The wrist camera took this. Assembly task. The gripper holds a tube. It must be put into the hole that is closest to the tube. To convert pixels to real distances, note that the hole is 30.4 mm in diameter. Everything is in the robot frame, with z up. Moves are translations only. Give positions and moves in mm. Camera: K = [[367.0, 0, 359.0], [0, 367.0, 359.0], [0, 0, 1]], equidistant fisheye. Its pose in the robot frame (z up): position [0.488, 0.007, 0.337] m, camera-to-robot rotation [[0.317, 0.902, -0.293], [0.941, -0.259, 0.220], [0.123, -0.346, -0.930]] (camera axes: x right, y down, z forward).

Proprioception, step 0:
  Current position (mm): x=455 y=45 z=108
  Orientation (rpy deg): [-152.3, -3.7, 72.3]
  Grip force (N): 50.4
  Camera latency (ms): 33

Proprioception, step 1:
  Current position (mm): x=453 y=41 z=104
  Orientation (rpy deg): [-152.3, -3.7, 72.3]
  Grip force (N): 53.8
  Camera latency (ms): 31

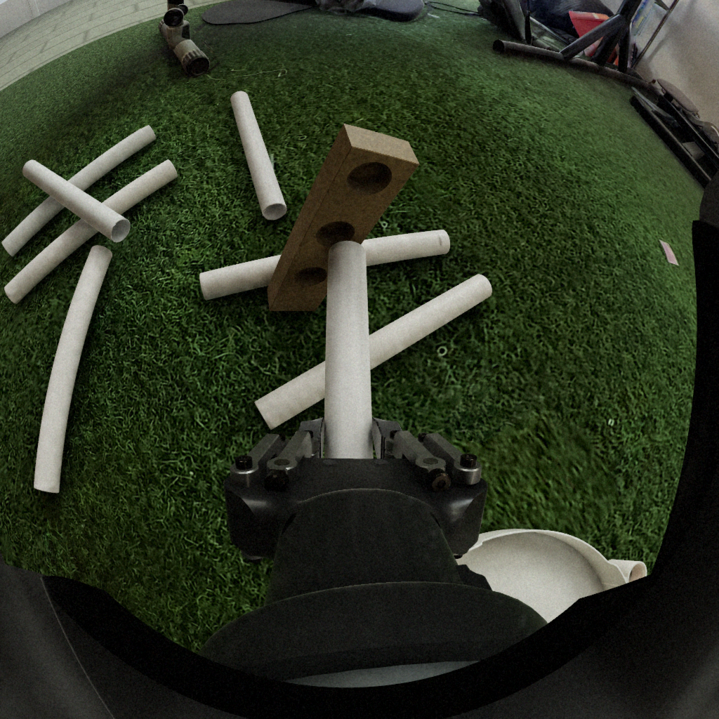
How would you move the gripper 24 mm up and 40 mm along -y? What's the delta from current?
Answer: x=0 y=-40 z=24
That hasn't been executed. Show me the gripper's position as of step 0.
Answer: x=455 y=45 z=108
